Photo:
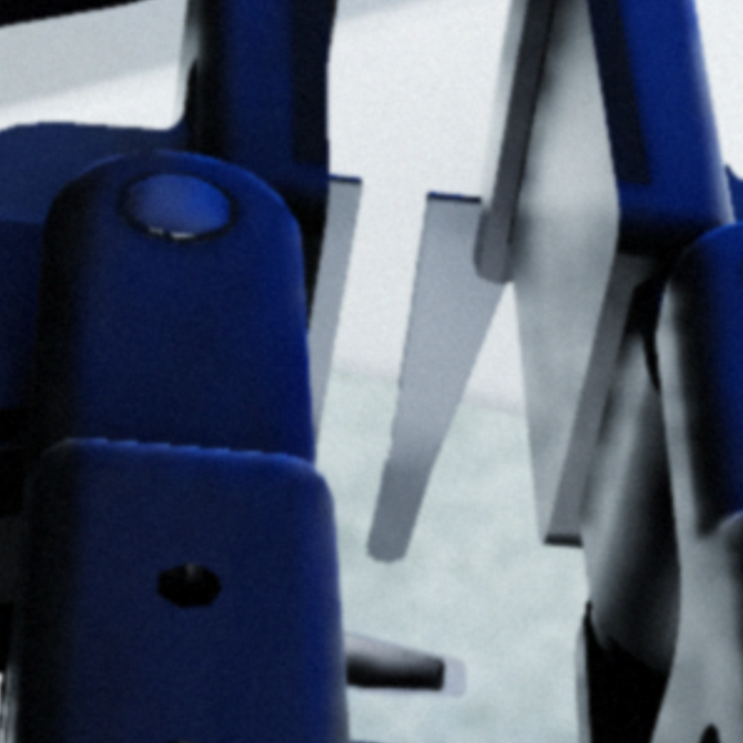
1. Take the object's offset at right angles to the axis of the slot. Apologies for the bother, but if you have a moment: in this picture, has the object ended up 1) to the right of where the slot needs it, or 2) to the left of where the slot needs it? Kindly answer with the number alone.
2
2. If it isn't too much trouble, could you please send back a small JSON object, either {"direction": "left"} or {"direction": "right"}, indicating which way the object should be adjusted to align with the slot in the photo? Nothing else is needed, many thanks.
{"direction": "right"}
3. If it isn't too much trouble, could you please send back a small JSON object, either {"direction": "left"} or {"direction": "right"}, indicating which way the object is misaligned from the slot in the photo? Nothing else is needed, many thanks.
{"direction": "left"}
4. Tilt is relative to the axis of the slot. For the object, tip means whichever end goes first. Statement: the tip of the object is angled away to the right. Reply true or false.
true
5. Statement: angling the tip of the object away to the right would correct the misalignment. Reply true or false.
false
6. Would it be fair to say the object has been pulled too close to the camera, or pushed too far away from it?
pulled
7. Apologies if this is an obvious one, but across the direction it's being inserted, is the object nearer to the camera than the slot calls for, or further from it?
nearer
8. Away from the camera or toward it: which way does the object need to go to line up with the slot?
away
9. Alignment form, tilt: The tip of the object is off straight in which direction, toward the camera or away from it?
The tip is off straight by 3.2° toward the camera.
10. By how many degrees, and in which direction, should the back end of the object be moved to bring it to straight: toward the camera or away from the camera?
3.2°, toward the camera
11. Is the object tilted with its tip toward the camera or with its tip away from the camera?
It's tilted 3.2° with its tip toward the camera.
